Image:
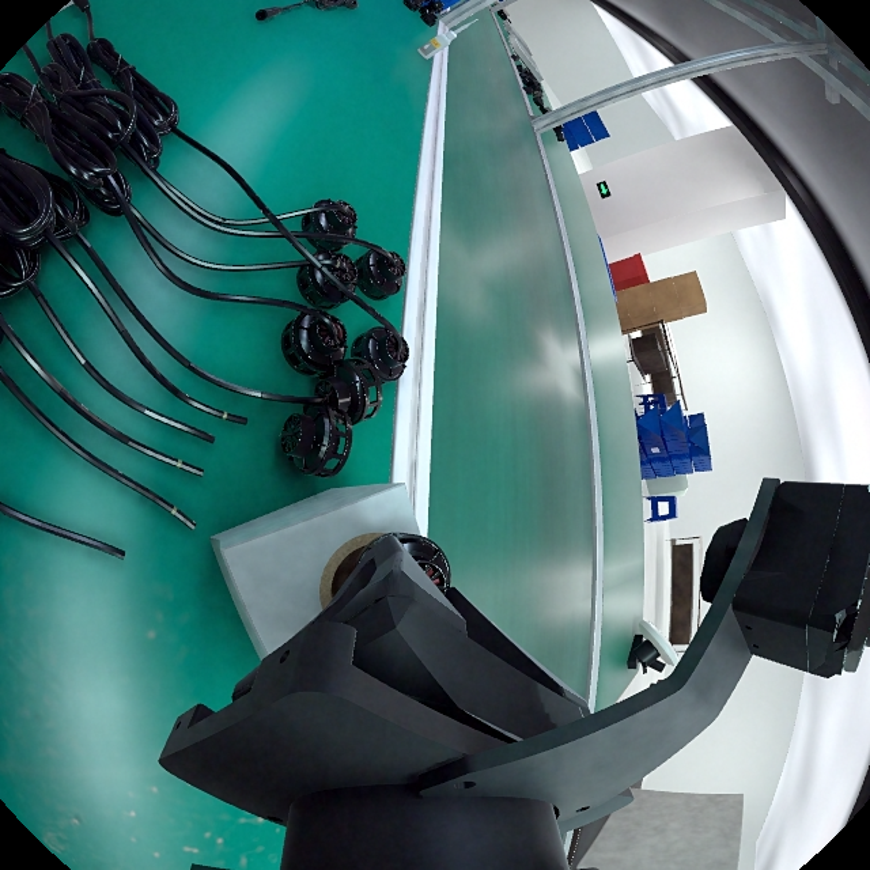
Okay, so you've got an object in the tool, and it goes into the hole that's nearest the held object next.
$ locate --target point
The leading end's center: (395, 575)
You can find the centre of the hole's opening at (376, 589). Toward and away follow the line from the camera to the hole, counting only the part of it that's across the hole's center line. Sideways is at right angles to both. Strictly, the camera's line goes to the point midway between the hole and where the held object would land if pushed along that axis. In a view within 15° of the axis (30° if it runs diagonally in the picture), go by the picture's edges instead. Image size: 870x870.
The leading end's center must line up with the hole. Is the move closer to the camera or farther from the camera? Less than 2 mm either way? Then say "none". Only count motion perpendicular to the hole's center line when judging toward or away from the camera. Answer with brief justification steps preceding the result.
Leading end at (395, 575), hole at (376, 589)
Gap along the axis ≈ 3.2 mm
Pushed straight in, it lands at (392, 574)
Its miss has a component of 7.8 px farther from the camera
Scale that way ≈ 2.06 px/mm
Offset = 7.8 / 2.06 = 3.8 mm
Final answer: Closer
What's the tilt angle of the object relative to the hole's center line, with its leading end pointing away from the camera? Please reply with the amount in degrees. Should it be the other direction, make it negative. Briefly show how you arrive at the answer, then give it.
Leading end at (395, 575)
10 mm back along its center line: (404, 580)
If it were straight, that would be at (406, 580)
The difference has a component of 1.2 px closer to the camera
At about 2.13 px/mm, that's 1.2 / 2.13 = 0.6 mm
Its rear end leans asin(0.6 / 10) = 3° that way, so its leading end points farther from the camera
Final answer: 3
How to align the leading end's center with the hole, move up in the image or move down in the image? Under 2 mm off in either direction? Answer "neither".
Down
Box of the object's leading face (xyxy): [352, 532, 435, 617]
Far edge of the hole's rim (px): (412, 606)
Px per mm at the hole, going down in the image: 2.3
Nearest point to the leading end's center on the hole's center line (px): (379, 591)
